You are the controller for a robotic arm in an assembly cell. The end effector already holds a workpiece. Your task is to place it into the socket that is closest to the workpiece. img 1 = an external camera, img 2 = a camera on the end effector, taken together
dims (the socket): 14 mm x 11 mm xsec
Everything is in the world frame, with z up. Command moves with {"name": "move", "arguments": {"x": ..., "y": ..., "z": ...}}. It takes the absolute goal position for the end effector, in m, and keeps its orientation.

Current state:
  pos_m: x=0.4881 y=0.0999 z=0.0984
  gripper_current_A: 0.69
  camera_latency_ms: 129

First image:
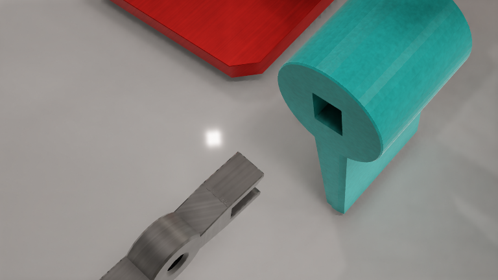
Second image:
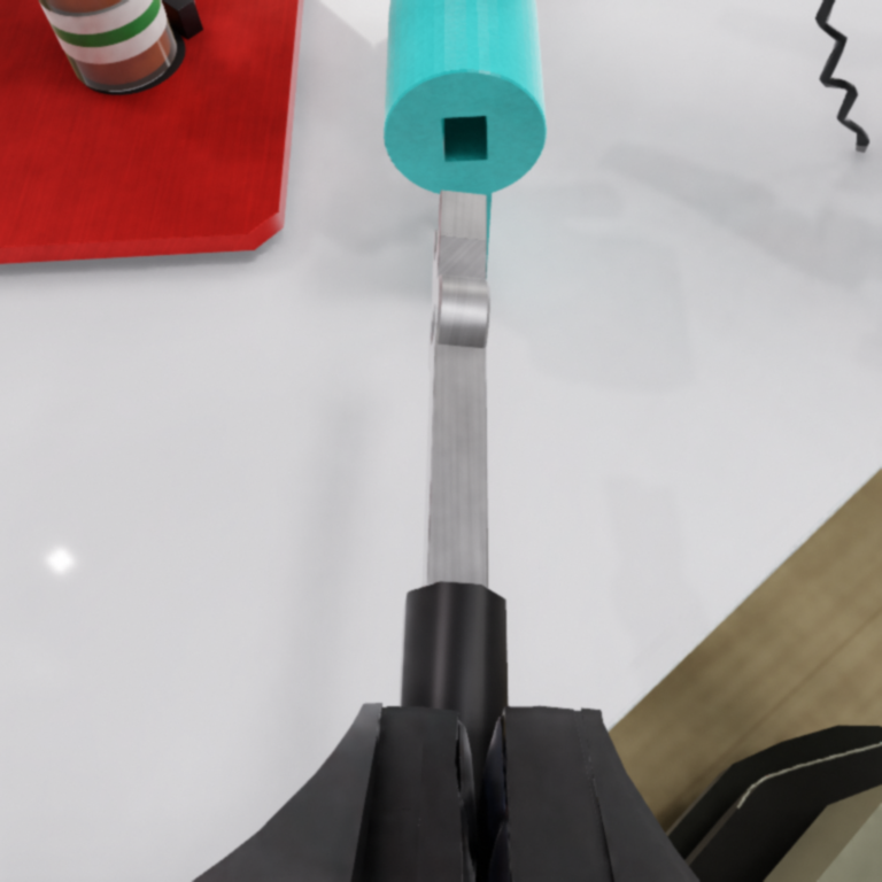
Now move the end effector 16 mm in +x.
{"name": "move", "arguments": {"x": 0.5041, "y": 0.0999, "z": 0.0984}}
